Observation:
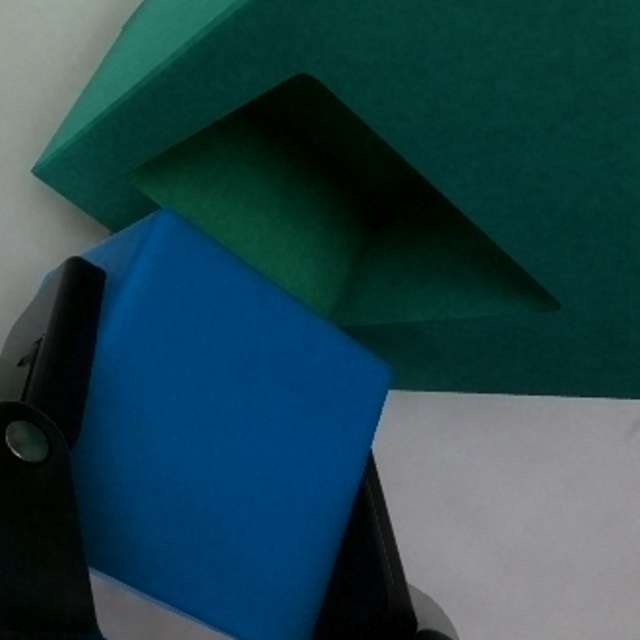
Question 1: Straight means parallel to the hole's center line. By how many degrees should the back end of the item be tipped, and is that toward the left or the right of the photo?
4°, toward the left.
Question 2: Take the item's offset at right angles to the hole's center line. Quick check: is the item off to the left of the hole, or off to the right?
It's off to the left.
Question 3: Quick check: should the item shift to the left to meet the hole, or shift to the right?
It should shift to the right.
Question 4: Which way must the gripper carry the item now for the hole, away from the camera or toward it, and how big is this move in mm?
Toward the camera, 24.6 mm.
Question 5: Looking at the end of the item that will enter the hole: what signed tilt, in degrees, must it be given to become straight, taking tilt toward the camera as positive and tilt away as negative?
3°
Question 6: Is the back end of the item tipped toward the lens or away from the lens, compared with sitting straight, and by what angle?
Toward the lens, 3°
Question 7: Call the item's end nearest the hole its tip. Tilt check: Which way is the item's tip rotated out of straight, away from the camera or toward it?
The tip is rotated 3° away from the camera.
